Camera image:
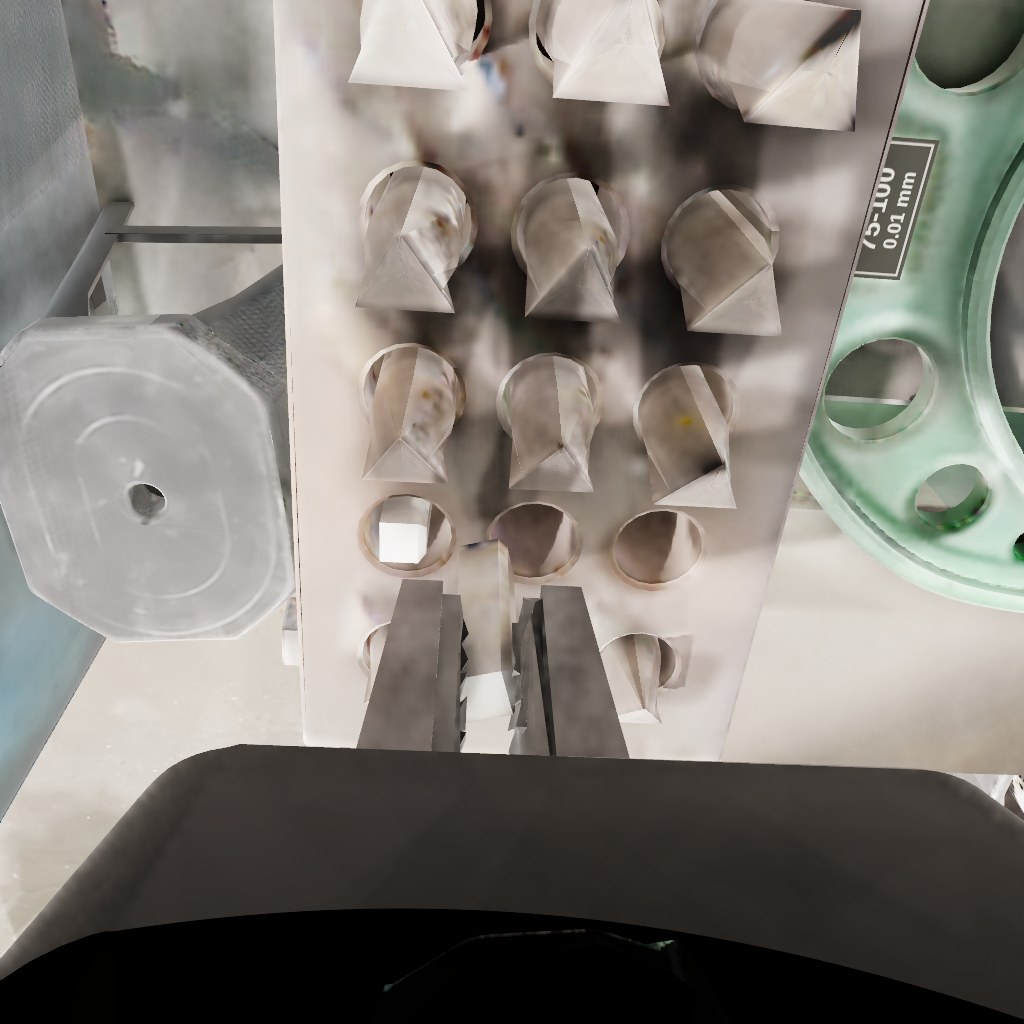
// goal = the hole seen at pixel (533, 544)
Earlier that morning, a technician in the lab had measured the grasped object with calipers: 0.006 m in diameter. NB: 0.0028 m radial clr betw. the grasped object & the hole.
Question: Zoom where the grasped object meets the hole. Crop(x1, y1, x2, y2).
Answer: crop(310, 440, 630, 760)
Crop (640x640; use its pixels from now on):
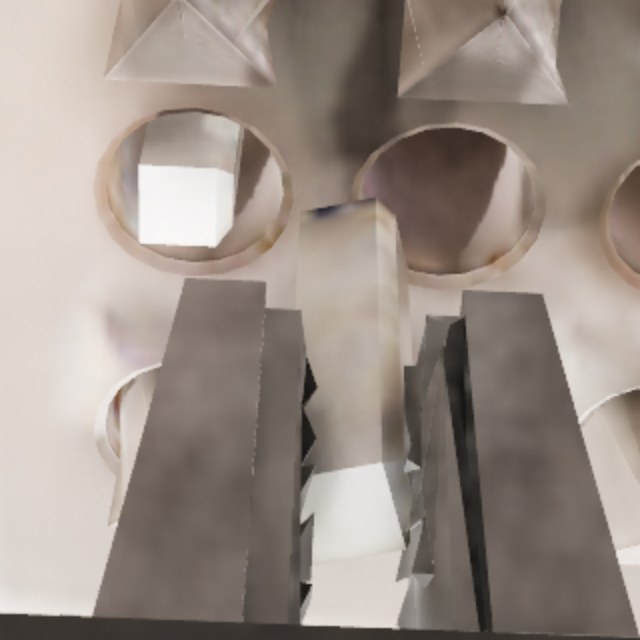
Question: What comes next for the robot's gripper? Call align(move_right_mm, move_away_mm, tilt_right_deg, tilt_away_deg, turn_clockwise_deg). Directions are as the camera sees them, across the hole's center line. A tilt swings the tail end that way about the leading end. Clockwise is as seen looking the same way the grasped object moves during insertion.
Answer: align(6.1, 0.2, -1, 1, 0)
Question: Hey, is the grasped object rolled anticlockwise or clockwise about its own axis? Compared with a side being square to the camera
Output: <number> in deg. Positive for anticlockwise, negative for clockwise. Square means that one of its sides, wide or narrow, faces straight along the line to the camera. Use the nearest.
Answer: +12
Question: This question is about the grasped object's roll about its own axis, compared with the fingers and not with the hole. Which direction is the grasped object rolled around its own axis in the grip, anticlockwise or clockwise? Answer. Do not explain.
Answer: anticlockwise
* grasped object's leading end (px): (355, 241)
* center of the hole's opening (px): (447, 208)
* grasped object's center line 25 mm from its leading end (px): (356, 492)
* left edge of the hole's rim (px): (356, 211)
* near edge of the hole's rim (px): (446, 130)
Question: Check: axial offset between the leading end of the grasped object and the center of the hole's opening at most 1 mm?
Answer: no
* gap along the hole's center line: 4 mm
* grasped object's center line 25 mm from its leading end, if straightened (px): (352, 500)
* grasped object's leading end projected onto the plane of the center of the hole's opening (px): (356, 209)
